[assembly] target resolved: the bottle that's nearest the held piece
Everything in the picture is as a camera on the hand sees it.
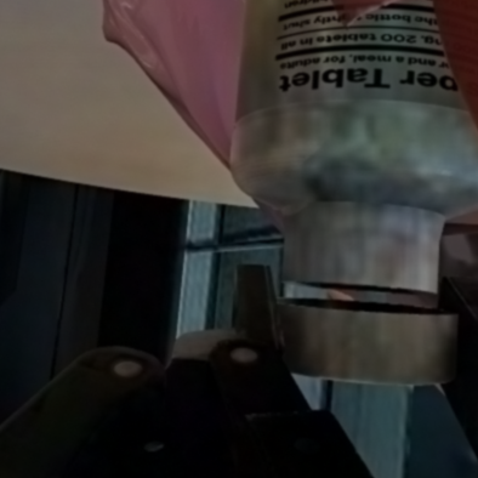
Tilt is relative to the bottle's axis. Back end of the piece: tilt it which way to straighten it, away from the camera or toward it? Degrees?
Toward the camera, 5°
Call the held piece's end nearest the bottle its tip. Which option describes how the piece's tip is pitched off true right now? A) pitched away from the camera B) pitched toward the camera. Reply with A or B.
B
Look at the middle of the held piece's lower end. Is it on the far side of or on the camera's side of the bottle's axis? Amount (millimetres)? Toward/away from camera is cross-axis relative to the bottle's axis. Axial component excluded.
Hard to tell from this view: probably between 5.0 mm to the camera's side and 16.0 mm to the far side. I'd look again from closer, or from another side.
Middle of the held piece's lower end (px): (357, 305)
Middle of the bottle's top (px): (357, 288)
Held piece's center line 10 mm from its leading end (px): (355, 354)
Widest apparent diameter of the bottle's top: 155 px
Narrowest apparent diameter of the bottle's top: 8 px
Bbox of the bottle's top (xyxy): [282, 281, 436, 295]
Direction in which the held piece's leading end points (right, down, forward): [0.06, -1.00, 0.06]
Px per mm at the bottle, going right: 5.0
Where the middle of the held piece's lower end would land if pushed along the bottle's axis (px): (358, 288)
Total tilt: 5°
